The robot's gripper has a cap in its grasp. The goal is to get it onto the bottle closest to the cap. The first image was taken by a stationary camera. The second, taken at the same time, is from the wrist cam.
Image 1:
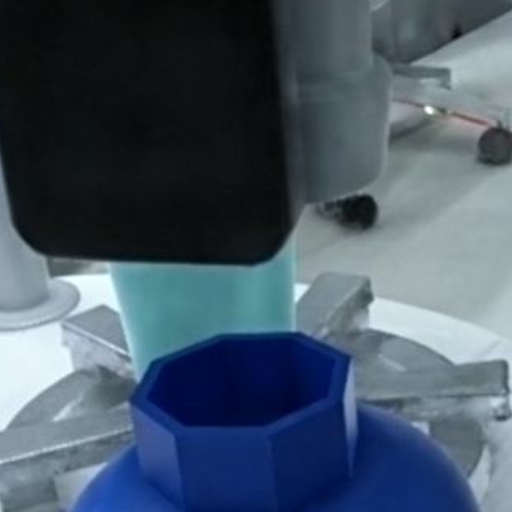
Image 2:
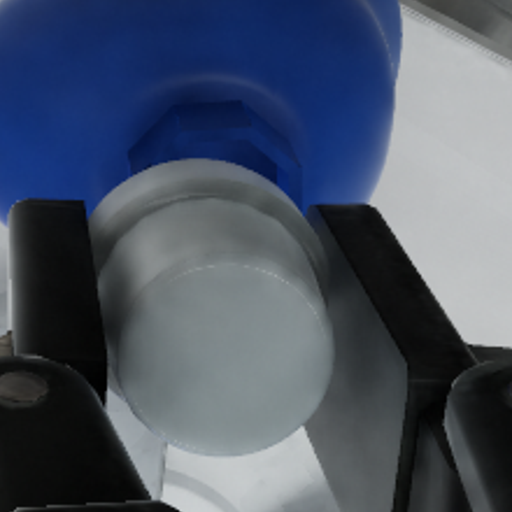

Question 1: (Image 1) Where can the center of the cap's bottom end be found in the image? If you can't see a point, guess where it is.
(238, 158)

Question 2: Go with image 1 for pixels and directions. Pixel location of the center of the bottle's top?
(241, 379)

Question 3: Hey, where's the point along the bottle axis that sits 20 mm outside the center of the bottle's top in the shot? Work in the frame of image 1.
(213, 161)

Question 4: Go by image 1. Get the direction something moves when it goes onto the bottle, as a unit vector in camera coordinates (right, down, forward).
[0.14, 0.97, 0.19]

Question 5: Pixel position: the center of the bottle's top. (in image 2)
(218, 206)

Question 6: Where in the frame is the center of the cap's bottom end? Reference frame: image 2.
(193, 278)

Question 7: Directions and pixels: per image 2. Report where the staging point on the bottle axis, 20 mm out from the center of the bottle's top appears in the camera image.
(248, 289)

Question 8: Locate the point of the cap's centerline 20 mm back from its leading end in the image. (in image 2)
(219, 345)

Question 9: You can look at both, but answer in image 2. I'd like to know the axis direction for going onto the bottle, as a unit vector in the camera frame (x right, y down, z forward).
[0.01, -0.39, 0.92]

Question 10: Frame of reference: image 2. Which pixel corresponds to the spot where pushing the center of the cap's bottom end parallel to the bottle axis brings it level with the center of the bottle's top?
(171, 202)

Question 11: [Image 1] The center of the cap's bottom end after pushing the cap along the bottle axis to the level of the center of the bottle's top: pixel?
(261, 350)

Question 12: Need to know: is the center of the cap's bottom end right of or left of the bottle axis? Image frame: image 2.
left

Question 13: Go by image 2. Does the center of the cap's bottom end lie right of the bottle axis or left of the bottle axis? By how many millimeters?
left, 4.8 mm

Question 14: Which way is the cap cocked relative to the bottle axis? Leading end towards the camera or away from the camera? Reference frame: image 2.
away

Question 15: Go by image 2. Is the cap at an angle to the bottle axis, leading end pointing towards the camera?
no
